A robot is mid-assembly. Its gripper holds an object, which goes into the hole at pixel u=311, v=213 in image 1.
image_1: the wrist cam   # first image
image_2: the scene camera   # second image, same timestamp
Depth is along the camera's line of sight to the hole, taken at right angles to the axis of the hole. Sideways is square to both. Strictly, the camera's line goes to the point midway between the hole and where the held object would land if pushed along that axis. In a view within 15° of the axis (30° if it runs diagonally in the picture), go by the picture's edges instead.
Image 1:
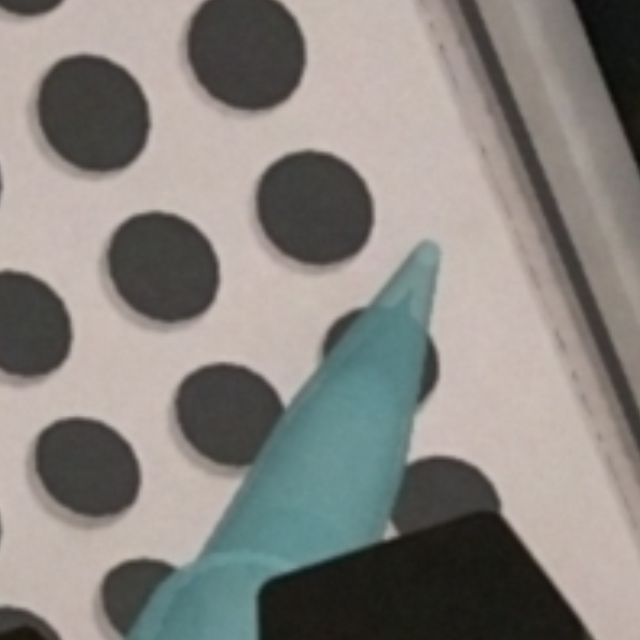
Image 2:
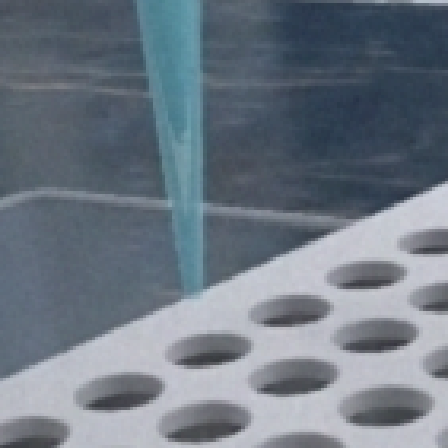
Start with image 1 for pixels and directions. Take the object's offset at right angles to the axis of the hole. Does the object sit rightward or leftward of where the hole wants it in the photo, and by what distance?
Rightward, 7 mm
